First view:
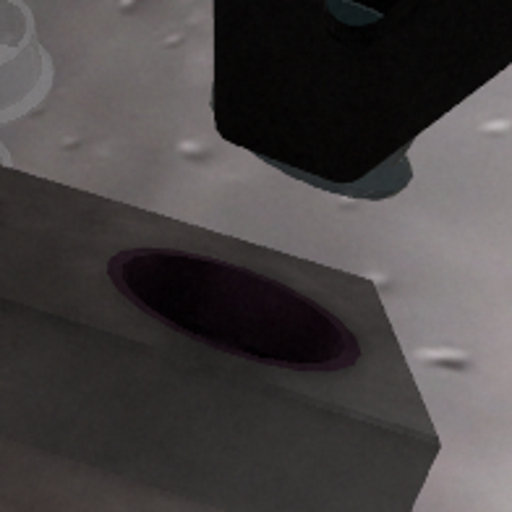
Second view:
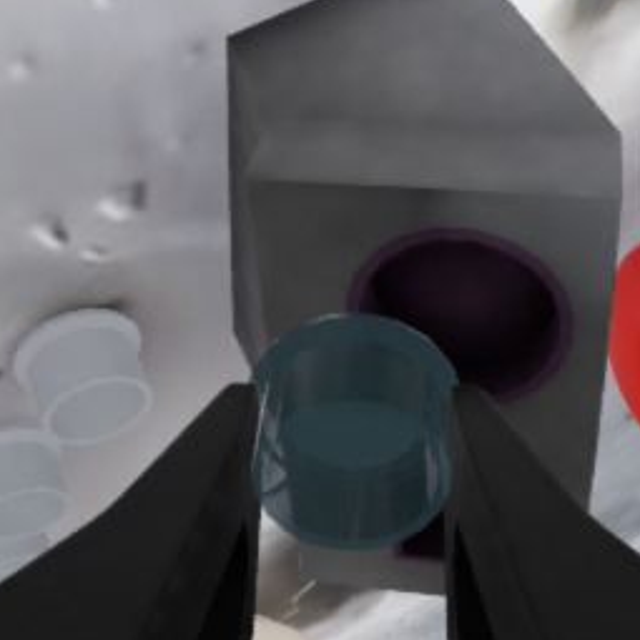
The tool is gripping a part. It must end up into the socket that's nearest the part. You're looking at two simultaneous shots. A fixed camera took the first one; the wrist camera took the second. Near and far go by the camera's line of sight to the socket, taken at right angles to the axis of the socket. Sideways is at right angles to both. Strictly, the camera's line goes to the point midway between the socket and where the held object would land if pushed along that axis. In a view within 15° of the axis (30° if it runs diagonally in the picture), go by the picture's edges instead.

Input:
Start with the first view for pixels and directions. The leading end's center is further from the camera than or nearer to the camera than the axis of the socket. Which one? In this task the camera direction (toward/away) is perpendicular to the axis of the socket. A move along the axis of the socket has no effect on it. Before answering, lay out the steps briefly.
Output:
The first view: leading end at (305, 139), socket at (231, 305)
The second view: leading end at (354, 400), socket at (458, 323)
Let g be the gap along the axis, d the offset away from the first view's camera, and s the offset to the right in the first view
s ≈ 0.9 mm
In the first view it looks 19.4 mm out along the axis: 0.94 g + 0.33 d = 19.4
In the second view it looks -9.2 mm across the axis (right is positive): -1.0 d + 0.01 s = -9.2
Solving: g = 17.4 mm, d = 9.2 mm
Answer: Further
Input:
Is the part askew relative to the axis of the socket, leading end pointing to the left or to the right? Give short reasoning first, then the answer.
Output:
Leading end at (305, 139)
10 mm back along its center line: (350, 59)
If it were straight, that would be at (338, 50)
The difference has a component of 13.9 px to the right
At about 9.99 px/mm, that's 13.9 / 9.99 = 1.4 mm
Its tail end leans asin(1.4 / 10) = 8° that way, so its leading end points to the left
Answer: Left
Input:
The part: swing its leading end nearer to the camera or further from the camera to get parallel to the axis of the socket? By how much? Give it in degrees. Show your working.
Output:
If it were straight, the part would be seen about 78° from end-on
It's seen about 69° from end-on
Its tail end leans 78 - 69 = 9° nearer to the camera, so its leading end points further from the camera
Answer: 9 deg nearer
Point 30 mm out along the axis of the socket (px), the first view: (334, 34)
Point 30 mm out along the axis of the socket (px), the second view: (419, 513)
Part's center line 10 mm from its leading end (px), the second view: (352, 460)
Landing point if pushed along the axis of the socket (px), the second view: (383, 301)
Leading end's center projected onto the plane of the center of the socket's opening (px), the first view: (250, 282)
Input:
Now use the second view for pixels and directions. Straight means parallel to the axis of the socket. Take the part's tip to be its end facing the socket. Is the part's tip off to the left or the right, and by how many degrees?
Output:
The left, 9°
